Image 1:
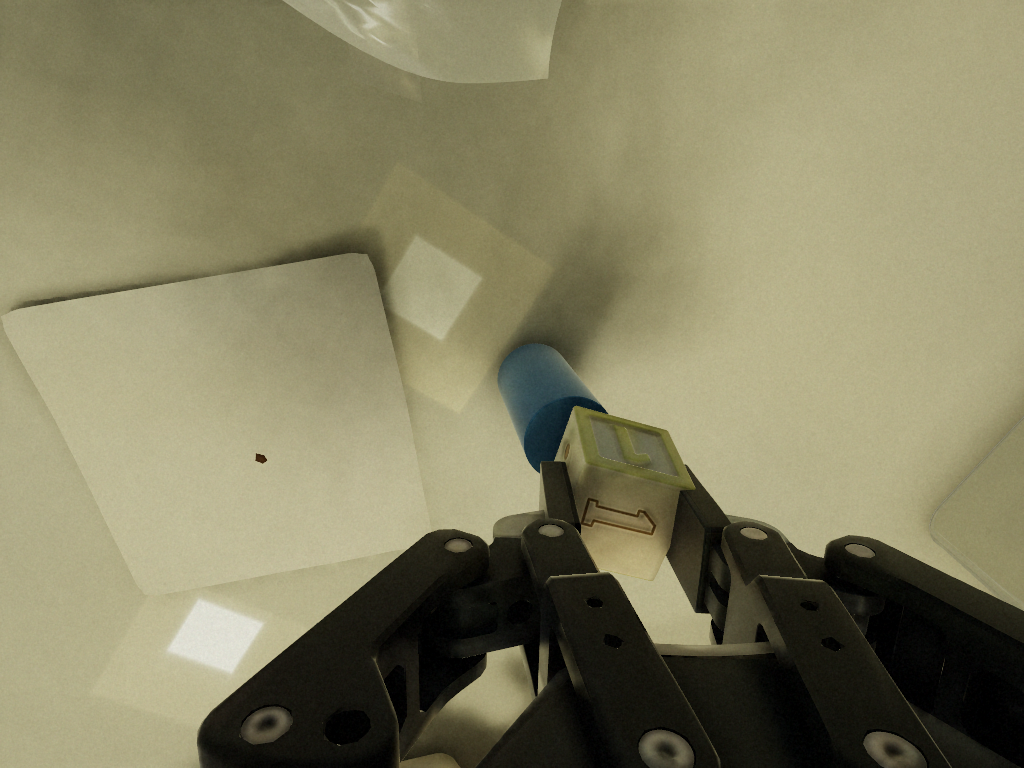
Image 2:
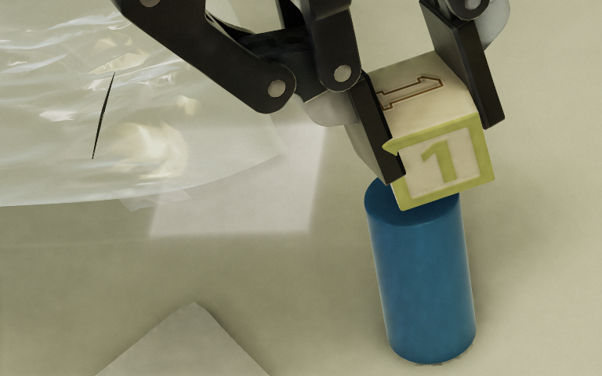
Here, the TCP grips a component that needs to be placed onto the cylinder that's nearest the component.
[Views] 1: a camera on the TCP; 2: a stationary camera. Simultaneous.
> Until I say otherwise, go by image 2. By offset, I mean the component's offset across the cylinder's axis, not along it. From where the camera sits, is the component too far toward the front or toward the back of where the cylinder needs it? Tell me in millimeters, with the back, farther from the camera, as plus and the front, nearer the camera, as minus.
+1.2 mm

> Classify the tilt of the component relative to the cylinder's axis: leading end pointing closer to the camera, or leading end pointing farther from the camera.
farther

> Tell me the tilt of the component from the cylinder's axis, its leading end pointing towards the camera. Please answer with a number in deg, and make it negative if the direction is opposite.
-7

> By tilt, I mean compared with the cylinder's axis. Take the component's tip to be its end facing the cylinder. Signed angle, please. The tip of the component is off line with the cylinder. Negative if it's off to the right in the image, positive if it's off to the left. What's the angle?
-6°

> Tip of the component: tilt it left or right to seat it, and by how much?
Left by 6°

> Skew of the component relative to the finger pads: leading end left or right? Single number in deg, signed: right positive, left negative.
0

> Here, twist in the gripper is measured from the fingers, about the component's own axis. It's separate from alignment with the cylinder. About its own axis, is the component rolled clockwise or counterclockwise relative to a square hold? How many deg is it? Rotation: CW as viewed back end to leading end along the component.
clockwise, 14°
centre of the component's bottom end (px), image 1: (604, 460)
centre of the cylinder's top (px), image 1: (570, 440)
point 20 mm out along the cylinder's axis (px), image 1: (587, 471)
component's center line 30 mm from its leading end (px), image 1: (622, 523)
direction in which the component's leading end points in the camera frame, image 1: [-0.02, -0.41, 0.91]
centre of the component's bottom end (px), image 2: (434, 162)
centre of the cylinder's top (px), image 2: (411, 194)
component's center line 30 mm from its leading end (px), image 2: (414, 93)
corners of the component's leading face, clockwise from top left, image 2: (374, 143), (465, 111), (496, 181), (401, 214)
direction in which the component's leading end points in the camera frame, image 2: [0.24, 0.65, 0.72]
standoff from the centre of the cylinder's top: 10.3 mm
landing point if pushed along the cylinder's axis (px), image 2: (437, 188)
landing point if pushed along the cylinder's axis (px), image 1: (594, 445)

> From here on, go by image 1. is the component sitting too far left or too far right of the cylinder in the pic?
too far right

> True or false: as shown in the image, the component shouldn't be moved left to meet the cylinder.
False
